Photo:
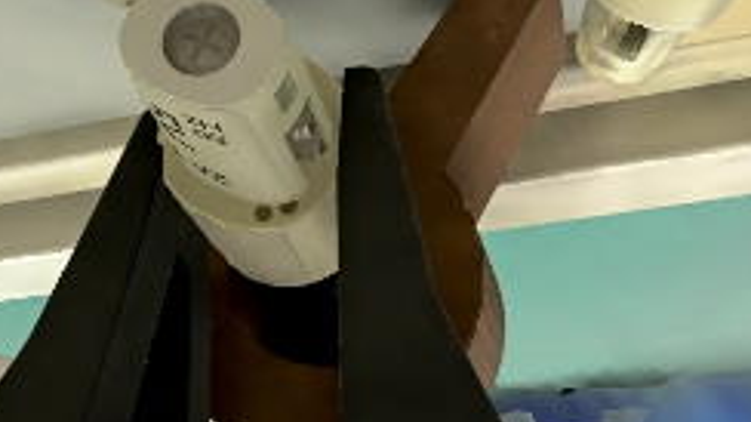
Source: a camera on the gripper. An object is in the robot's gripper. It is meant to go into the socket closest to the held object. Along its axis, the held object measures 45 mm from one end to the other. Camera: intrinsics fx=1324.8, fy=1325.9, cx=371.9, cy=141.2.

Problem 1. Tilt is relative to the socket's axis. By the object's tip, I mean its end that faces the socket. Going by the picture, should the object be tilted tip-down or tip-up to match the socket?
tip-up
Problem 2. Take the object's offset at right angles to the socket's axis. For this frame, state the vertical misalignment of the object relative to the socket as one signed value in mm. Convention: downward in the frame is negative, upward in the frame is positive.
+5.8 mm
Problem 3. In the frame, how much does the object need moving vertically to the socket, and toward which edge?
5.8 mm, toward the bottom edge
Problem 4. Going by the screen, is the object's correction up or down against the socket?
The correction is down on the screen.
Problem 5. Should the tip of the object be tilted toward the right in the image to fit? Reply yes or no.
yes
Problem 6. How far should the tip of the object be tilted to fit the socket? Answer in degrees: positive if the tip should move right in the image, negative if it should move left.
+4°
